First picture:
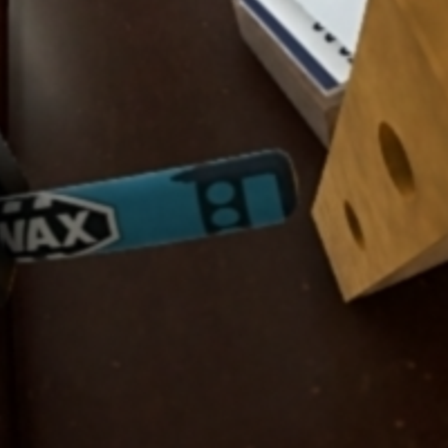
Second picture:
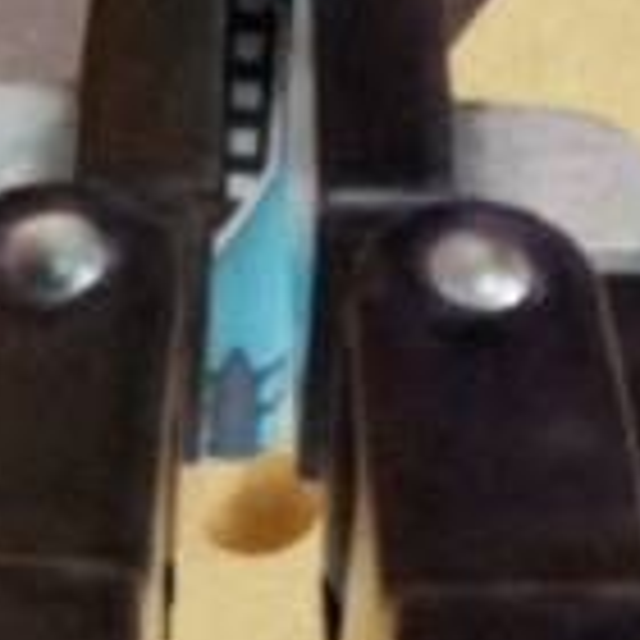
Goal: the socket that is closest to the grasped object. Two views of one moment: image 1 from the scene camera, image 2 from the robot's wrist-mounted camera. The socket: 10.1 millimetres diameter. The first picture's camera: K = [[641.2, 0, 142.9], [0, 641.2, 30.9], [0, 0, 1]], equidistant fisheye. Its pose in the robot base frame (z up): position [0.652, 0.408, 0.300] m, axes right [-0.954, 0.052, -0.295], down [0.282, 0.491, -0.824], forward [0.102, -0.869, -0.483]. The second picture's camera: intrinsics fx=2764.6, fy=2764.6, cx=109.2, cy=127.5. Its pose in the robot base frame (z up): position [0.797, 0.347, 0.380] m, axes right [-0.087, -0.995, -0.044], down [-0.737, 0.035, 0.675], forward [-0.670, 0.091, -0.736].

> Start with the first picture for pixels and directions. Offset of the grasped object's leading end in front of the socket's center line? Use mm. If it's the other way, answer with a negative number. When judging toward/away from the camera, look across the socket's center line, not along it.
2.9

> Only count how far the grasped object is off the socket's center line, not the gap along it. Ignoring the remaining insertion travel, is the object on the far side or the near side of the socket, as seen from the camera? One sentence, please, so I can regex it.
It is on the near side.

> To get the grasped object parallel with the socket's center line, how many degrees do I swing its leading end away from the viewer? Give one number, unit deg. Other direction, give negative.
6

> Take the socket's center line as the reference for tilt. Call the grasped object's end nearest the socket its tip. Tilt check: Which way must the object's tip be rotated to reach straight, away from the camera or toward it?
The tip must be rotated 6° away from the camera.

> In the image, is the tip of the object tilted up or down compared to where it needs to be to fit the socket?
down

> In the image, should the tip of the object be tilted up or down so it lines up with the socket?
up

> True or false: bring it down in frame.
True

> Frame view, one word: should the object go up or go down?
down
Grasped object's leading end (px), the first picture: (297, 180)
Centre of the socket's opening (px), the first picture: (396, 161)
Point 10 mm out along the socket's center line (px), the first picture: (318, 192)
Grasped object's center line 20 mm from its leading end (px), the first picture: (124, 211)
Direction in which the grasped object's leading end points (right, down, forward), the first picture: [0.96, -0.22, -0.17]
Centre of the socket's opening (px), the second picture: (258, 503)
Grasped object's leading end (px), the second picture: (228, 432)
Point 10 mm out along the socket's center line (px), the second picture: (239, 415)
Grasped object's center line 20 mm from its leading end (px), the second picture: (239, 238)
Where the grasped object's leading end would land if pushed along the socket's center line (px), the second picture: (252, 540)
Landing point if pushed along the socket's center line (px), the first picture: (396, 141)
